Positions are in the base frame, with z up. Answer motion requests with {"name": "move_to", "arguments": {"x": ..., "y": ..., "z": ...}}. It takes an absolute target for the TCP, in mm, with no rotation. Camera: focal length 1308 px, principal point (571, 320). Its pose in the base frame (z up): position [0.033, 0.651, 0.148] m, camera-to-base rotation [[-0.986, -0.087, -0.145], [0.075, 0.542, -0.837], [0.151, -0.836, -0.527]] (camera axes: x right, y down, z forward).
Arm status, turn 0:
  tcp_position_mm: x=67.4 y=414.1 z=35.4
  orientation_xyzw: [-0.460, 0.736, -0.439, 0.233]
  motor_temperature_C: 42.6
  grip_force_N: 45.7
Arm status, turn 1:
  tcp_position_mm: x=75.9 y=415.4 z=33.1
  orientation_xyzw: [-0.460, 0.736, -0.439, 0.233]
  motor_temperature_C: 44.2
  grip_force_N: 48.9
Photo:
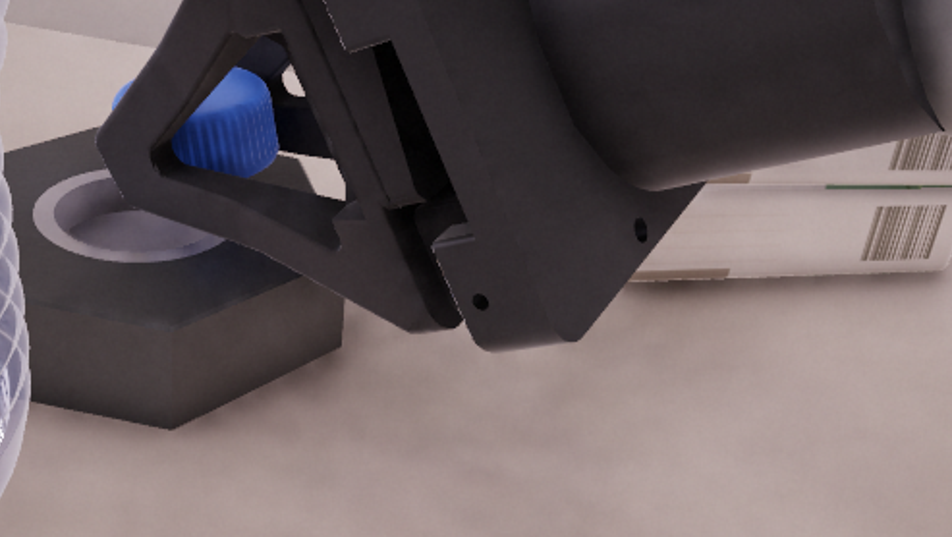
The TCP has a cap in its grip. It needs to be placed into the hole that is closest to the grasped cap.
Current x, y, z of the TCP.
x=75.9 y=415.4 z=33.1
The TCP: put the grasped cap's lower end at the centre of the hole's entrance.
{"name": "move_to", "arguments": {"x": 86.4, "y": 421.3, "z": 22.6}}
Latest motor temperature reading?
44.2 C
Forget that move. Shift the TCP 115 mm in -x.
{"name": "move_to", "arguments": {"x": -39.1, "y": 415.4, "z": 33.1}}
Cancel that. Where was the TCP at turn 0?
x=67.4 y=414.1 z=35.4
